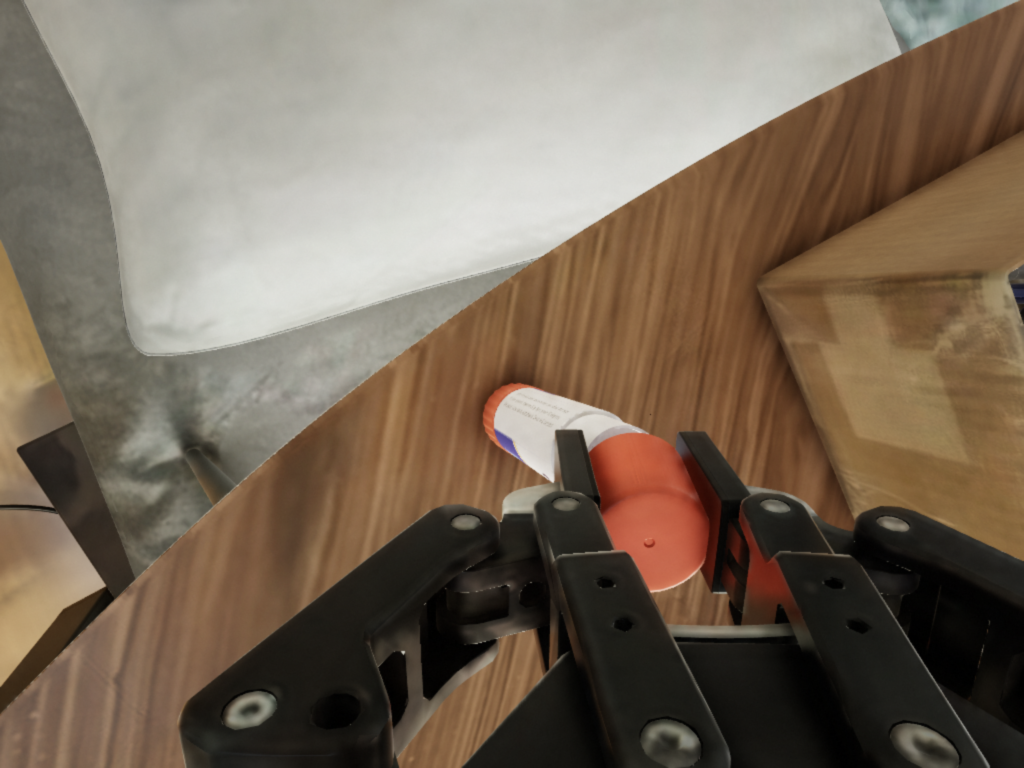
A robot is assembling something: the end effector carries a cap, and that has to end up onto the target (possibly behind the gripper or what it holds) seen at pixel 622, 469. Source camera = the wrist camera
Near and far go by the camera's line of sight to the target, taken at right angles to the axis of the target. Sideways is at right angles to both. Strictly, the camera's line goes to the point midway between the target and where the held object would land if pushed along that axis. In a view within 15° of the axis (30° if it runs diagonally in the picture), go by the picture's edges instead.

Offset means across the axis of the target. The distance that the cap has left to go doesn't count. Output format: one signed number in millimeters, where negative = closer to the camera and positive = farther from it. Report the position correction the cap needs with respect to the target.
0.9
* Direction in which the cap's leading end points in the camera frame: [0.02, -0.37, 0.93]
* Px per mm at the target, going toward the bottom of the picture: 3.9
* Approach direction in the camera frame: [-0.28, -0.09, 0.95]
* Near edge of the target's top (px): [585, 450]
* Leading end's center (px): [631, 481]
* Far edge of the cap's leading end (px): [675, 506]
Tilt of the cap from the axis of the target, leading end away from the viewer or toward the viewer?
Away
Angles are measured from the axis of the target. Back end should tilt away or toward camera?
away
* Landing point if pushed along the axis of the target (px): [616, 473]
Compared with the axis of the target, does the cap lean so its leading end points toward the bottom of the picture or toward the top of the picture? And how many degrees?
22 deg up
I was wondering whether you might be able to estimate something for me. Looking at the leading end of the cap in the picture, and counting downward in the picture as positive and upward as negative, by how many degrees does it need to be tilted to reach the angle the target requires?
+22°
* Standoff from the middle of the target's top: 8.2 mm
